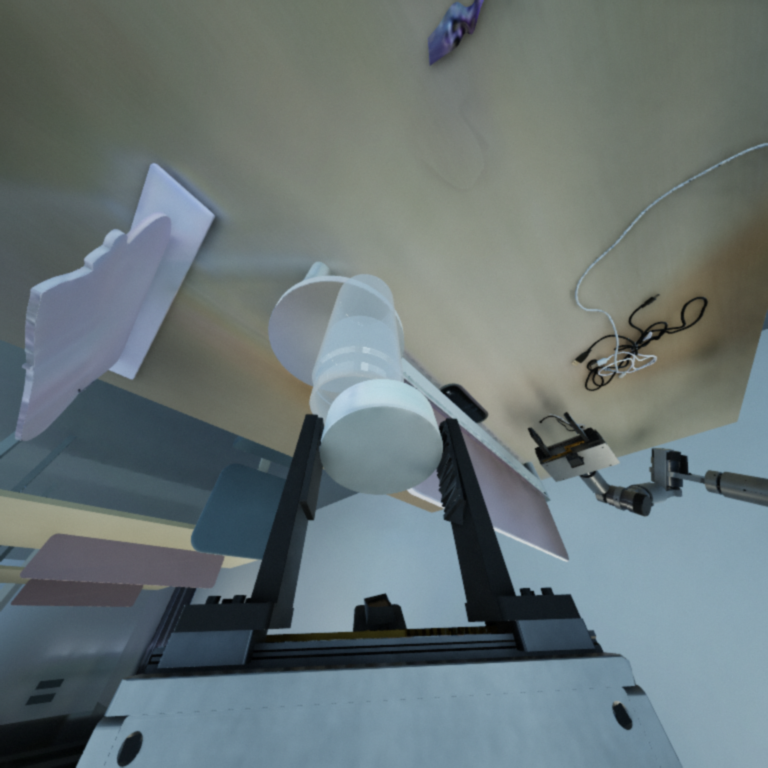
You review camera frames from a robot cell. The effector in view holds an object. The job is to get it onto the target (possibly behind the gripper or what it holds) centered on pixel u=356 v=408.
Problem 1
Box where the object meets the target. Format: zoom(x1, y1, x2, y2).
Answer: zoom(220, 290, 500, 570)
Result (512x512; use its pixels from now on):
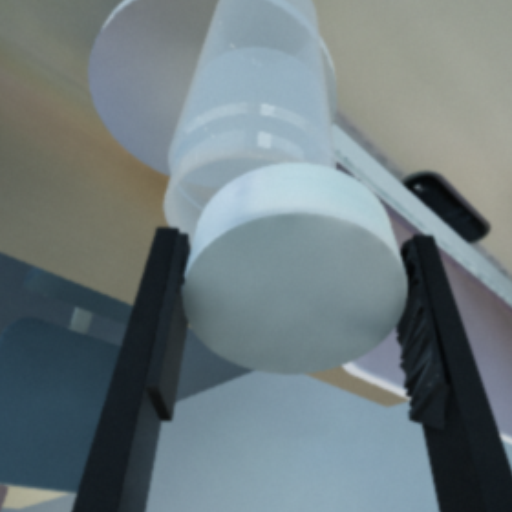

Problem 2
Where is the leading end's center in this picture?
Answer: [294, 247]

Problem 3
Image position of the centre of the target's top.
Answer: [249, 216]

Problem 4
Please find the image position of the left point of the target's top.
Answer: [163, 214]

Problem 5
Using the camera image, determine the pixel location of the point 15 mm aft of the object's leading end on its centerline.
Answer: [295, 277]

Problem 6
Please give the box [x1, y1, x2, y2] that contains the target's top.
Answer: [164, 155, 331, 262]

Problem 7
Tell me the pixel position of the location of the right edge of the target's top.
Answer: [332, 218]

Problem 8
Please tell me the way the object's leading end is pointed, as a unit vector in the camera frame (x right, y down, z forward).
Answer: [-0.04, -0.50, 0.86]

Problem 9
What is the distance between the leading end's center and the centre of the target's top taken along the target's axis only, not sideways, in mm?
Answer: 17.2

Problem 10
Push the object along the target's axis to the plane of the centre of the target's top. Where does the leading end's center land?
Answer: [293, 210]

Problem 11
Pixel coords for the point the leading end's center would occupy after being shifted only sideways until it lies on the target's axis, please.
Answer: [246, 253]

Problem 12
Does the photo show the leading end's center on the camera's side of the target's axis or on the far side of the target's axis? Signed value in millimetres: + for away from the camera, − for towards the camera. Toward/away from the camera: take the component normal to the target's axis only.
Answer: -4.1

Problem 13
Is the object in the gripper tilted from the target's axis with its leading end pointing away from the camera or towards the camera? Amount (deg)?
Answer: 14.7° away

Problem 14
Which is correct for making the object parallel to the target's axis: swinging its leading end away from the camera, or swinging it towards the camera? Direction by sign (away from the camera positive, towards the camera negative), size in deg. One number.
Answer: -14.7

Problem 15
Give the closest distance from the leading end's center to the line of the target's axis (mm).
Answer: 17.4
